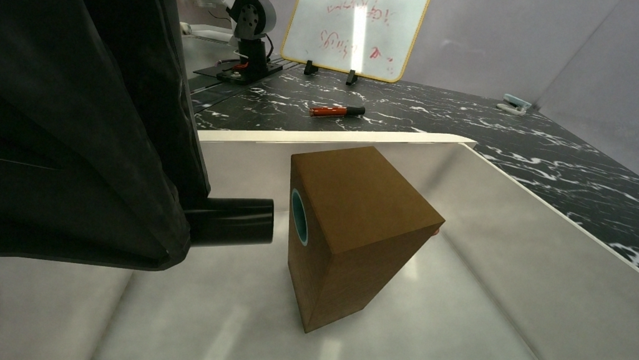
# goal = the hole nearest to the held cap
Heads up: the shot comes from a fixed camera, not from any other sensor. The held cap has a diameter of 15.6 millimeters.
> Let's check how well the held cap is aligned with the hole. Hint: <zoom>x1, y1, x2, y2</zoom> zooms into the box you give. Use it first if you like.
<zoom>140, 110, 350, 320</zoom>
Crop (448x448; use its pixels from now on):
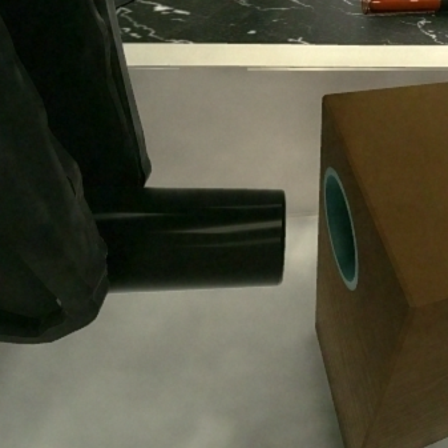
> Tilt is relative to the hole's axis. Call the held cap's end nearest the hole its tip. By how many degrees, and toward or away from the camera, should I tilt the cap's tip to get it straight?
2 degrees, away from the camera.
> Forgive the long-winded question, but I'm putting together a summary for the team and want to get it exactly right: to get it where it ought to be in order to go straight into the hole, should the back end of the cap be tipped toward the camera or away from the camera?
Toward
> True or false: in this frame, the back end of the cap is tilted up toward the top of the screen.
True
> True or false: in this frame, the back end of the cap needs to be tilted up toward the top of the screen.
False
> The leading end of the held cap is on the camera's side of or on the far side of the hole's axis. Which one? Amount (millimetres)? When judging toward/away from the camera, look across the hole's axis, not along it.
camera's side, 3.3 mm
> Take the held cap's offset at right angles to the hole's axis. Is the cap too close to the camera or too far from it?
Too close
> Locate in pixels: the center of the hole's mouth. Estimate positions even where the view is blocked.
[339, 227]
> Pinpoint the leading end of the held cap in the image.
[283, 236]
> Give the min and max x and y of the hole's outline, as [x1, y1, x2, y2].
[325, 174, 355, 282]
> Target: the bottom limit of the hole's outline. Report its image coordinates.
[349, 282]
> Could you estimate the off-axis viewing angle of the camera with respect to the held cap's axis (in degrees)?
88°
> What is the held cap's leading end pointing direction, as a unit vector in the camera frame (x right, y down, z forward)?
[0.96, 0.04, 0.27]
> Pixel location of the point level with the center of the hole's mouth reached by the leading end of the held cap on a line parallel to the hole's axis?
[342, 224]
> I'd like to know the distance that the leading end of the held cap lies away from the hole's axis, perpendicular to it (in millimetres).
3.3 mm
